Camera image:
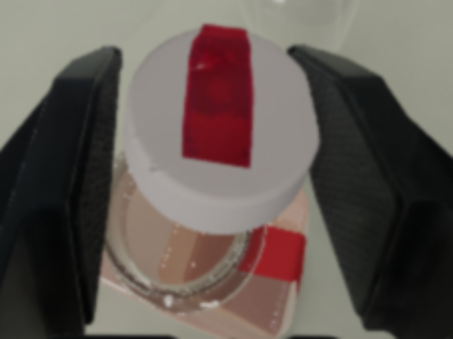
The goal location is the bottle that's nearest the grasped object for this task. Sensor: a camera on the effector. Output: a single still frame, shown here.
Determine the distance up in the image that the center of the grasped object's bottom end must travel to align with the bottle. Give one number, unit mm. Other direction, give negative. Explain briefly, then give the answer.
Leading end at [216, 134], bottle at [170, 202]
Gap along the axis ≈ 10.2 mm
Pushed straight on, it lands at [223, 148]
Its miss has a component of 50.4 px up in the image
Scale that way ≈ 4.49 px/mm
Offset = 50.4 / 4.49 = 11.2 mm
=> -11.2

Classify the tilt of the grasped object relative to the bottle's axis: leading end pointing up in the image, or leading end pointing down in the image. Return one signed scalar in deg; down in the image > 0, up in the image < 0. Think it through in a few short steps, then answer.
Leading end at [216, 134]
10 mm back along its center line: [221, 113]
If it were straight, that would be at [209, 117]
The difference has a component of 4.1 px up in the image
At about 4.79 px/mm, that's 4.1 / 4.79 = 0.9 mm
Its rear end leans asin(0.9 / 10) = 5° that way, so its leading end points down in the image
=> 5

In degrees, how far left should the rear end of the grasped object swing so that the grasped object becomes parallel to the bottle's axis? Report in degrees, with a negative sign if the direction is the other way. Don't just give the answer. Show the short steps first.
Leading end at [216, 134]
10 mm back along its center line: [221, 113]
If it were straight, that would be at [209, 117]
The difference has a component of 12.2 px right
At about 4.96 px/mm, that's 12.2 / 4.96 = 2.5 mm
Its rear end leans asin(2.5 / 10) = 14° that way, so its leading end points left
=> 14
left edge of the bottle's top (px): [95, 206]
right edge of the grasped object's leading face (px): [309, 137]
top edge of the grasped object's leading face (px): [211, 56]
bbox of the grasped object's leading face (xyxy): [124, 57, 309, 234]
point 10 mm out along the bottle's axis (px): [159, 192]
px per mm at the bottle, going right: 4.3
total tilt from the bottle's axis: 15 deg
